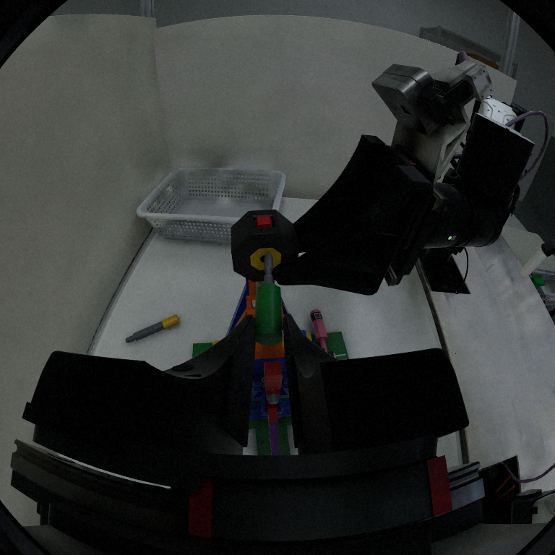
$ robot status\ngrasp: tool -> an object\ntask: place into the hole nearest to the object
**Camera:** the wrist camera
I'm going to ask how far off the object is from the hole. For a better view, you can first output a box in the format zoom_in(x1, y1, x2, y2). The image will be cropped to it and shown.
zoom_in(210, 200, 310, 300)
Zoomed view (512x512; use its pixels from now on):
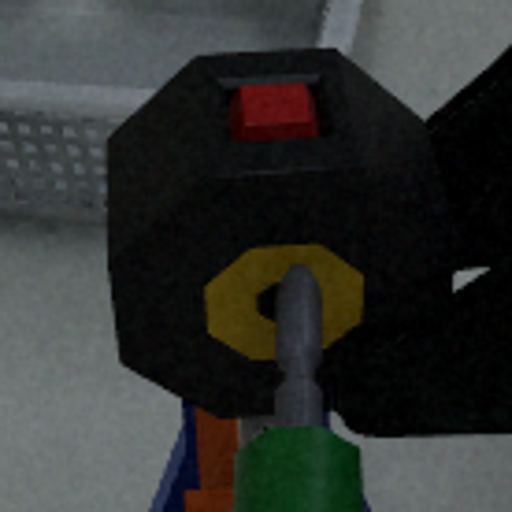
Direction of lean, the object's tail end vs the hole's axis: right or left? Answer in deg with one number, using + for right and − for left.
-7
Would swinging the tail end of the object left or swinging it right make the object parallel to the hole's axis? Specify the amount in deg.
Right, 7 deg
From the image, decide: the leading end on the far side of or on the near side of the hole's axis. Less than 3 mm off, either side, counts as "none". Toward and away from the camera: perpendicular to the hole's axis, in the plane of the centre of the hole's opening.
Near side
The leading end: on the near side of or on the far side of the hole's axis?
Near side
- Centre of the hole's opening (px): [284, 303]
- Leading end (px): [298, 270]
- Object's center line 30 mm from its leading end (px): [299, 443]
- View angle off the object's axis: 44 deg
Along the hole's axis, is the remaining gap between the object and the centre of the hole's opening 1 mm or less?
Yes
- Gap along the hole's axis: 0.8 mm
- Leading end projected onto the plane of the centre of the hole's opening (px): [298, 265]
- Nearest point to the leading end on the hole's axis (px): [285, 307]
